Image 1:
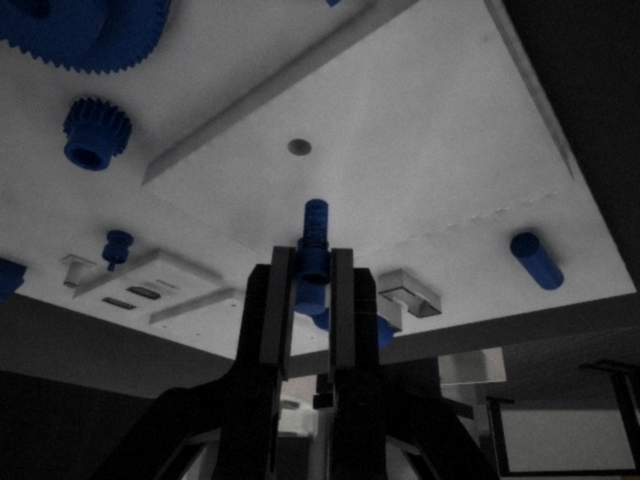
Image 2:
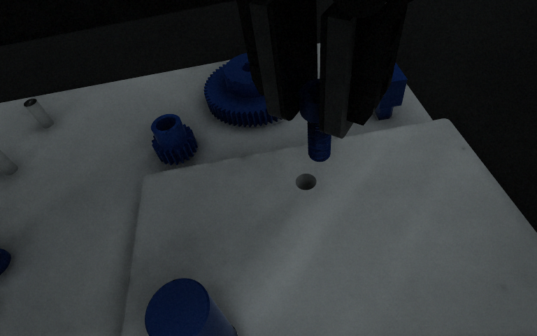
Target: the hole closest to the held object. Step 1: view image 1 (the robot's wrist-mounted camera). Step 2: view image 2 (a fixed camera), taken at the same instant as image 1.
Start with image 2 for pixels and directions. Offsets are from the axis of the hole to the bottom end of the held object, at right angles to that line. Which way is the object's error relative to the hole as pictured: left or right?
Right

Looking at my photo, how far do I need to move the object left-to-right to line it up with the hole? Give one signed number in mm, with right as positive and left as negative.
-5.7 mm

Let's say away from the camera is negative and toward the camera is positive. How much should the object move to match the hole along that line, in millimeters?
-5.9 mm
